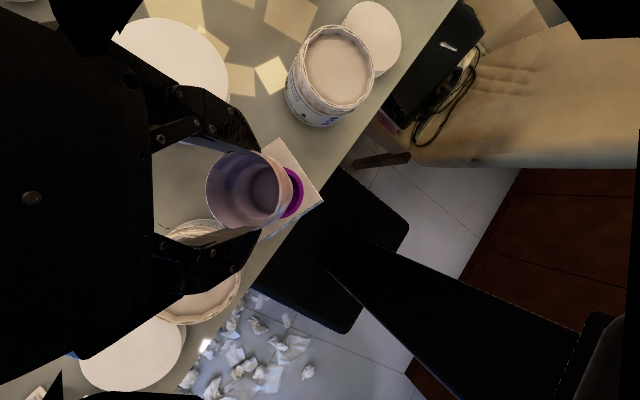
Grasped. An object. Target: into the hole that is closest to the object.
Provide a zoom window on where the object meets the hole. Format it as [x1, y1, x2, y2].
[210, 150, 320, 260]
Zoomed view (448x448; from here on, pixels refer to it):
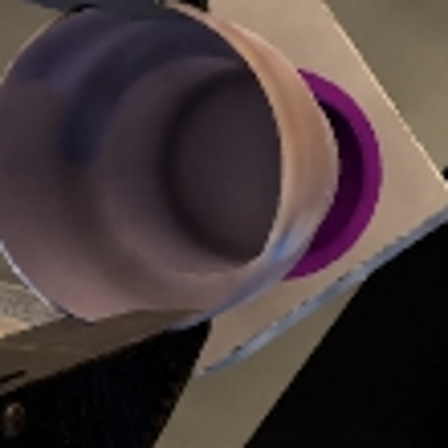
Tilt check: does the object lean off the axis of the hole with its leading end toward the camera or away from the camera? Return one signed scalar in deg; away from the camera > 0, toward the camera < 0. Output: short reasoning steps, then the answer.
Leading end at (250, 165)
50 mm back along its center line: (144, 166)
If it were straight, that would be at (176, 139)
The difference has a component of 21.9 px away from the camera
At about 5.09 px/mm, that's 21.9 / 5.09 = 4.3 mm
Its rear end leans asin(4.3 / 50) = 5° that way, so its leading end points toward the camera
=> -5
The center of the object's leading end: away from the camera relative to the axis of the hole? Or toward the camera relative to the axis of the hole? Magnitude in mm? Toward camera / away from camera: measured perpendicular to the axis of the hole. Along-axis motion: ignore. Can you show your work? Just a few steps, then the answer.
Leading end at (250, 165), hole at (275, 173)
Gap along the axis ≈ 21.4 mm
Pushed straight in, it lands at (273, 172)
Its miss has a component of 1.5 px away from the camera
Scale that way ≈ 3.69 px/mm
Offset = 1.5 / 3.69 = 0.4 mm
=> 0.4 mm away
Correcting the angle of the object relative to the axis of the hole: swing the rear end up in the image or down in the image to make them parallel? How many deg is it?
8 degrees up
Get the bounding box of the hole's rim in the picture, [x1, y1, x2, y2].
[187, 84, 364, 263]
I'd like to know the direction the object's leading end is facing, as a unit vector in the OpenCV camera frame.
[0.20, -0.05, 0.98]
